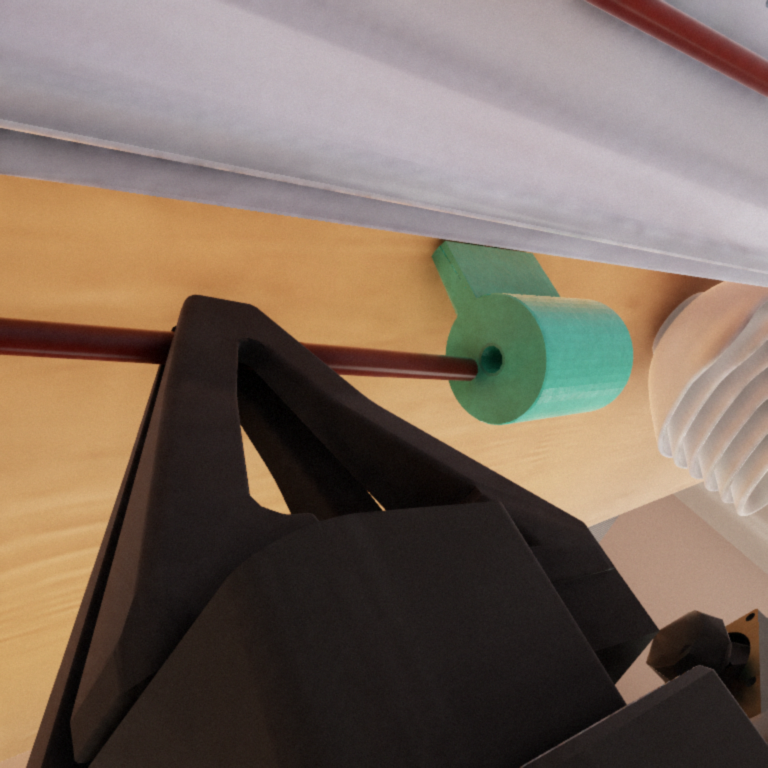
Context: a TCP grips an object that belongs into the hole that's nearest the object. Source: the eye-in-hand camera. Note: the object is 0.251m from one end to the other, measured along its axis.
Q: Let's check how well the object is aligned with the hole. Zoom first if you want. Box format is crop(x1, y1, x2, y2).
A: crop(390, 280, 550, 440)
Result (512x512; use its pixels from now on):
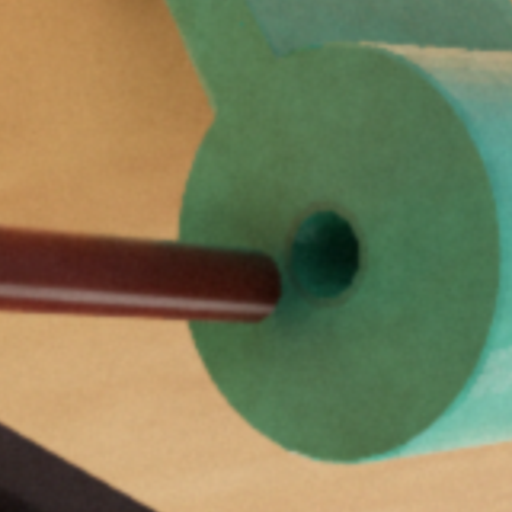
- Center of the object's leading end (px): [251, 286]
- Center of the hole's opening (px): [325, 254]
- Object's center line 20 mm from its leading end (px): [92, 274]
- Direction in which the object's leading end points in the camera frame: [0.73, 0.03, 0.69]
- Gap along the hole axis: 1.8 mm
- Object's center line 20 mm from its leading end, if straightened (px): [80, 295]
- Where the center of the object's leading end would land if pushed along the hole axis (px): [266, 285]

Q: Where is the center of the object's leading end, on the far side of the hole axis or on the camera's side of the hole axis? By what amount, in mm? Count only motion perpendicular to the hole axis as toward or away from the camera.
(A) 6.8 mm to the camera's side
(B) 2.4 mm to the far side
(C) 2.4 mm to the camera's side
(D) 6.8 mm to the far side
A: D

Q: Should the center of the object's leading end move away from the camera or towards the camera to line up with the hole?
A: Towards

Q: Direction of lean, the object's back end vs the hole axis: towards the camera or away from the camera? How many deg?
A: Towards, 4°
